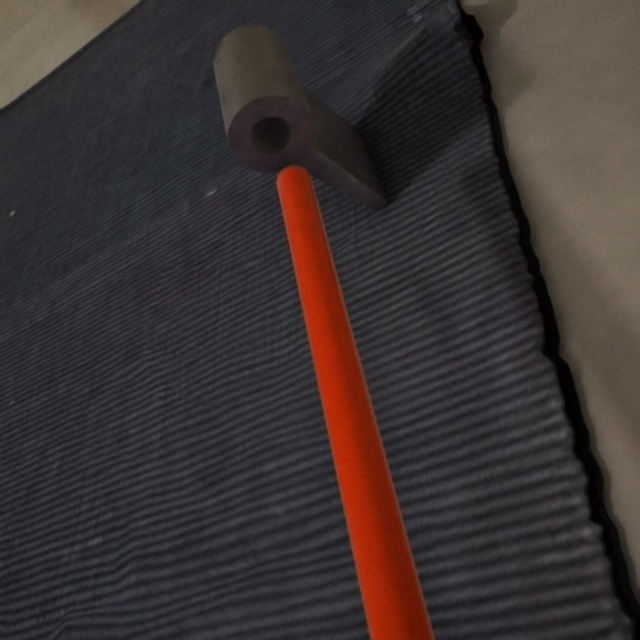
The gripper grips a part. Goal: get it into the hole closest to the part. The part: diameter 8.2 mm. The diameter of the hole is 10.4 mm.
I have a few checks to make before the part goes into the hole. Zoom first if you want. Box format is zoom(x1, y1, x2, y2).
zoom(200, 90, 360, 250)
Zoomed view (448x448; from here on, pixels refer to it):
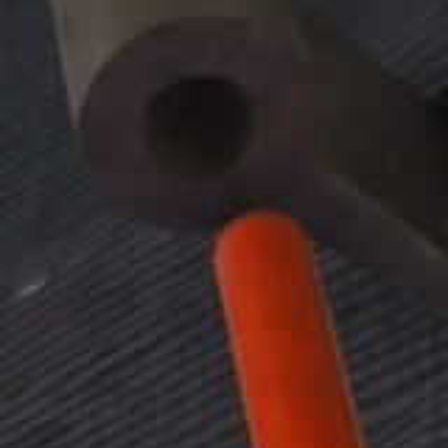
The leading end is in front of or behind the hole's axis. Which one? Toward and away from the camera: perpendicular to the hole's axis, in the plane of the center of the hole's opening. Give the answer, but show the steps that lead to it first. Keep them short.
Leading end at (262, 251), hole at (200, 128)
Gap along the axis ≈ 13.8 mm
Pushed straight in, it lands at (237, 164)
Its miss has a component of 45.0 px away from the viewer
Scale that way ≈ 9.96 px/mm
Offset = 45.0 / 9.96 = 4.5 mm
So: behind
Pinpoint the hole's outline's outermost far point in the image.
(214, 178)
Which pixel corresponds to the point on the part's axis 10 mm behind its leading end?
(278, 320)
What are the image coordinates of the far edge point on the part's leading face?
(272, 291)
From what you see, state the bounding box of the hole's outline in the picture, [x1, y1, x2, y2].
[140, 74, 258, 180]
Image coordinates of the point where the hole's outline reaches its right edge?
(257, 112)
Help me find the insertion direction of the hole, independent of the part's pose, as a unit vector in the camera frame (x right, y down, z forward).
[-0.18, -0.69, 0.70]
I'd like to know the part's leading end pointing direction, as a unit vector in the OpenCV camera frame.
[-0.16, -0.69, 0.71]
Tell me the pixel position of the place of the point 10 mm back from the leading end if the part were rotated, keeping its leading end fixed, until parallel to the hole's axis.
(282, 321)
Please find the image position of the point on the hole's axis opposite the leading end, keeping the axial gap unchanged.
(223, 215)
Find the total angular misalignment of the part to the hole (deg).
2
